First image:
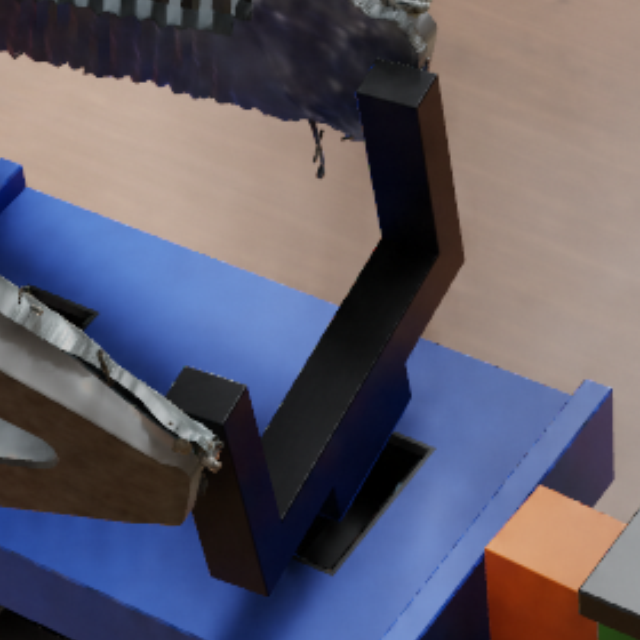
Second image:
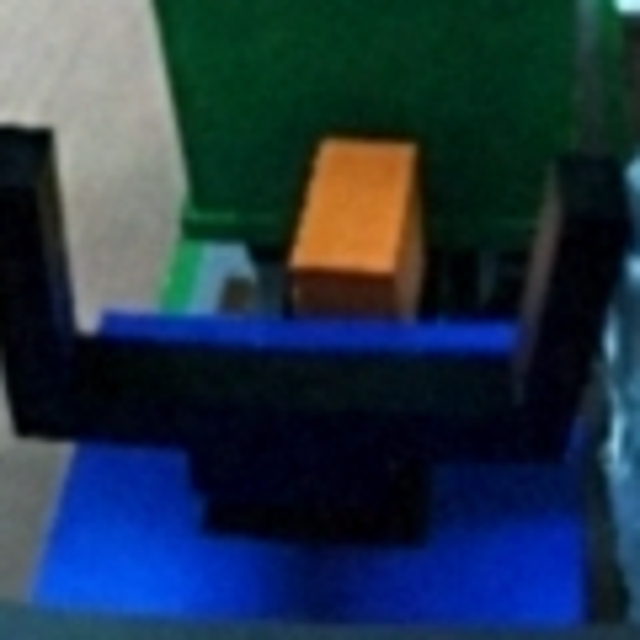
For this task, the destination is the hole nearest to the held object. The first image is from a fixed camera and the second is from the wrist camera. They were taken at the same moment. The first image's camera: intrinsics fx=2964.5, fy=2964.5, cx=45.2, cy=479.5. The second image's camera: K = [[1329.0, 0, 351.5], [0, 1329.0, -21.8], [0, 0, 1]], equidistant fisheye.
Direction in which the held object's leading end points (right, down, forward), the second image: [-0.06, 0.84, 0.55]
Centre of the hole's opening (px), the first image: (344, 494)
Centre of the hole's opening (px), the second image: (317, 497)
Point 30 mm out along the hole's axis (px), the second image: (287, 311)
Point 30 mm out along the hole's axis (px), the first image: (324, 321)
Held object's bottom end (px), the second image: (288, 478)
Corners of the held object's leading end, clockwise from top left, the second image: (198, 445), (382, 454), (382, 511), (192, 501)
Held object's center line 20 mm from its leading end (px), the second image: (293, 355)
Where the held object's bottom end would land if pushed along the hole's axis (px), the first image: (352, 479)
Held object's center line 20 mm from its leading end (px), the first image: (329, 359)
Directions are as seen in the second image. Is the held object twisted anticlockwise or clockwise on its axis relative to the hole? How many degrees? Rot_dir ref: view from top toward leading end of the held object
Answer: Anticlockwise, 5.4°
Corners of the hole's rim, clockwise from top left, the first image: (357, 423), (424, 451), (330, 567), (262, 537)
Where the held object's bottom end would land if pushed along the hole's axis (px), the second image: (292, 499)
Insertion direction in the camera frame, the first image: [0.15, 0.67, 0.73]
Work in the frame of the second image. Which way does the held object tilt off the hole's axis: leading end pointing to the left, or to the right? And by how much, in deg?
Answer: Left, 7.3°
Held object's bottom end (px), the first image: (350, 457)
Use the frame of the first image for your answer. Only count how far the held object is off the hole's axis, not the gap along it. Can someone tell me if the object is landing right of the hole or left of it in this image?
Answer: It's landing right of it.
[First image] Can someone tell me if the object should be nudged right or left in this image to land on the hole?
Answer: It should be nudged left.
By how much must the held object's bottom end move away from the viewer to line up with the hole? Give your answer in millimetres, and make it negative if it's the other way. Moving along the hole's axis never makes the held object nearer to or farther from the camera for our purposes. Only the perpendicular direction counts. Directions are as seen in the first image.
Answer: -2.3
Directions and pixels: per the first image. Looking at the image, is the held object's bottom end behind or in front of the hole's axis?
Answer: Behind
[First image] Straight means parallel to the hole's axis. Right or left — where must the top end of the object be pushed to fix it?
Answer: It must be pushed to the right.
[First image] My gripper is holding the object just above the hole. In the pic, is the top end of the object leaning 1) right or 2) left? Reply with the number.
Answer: 2
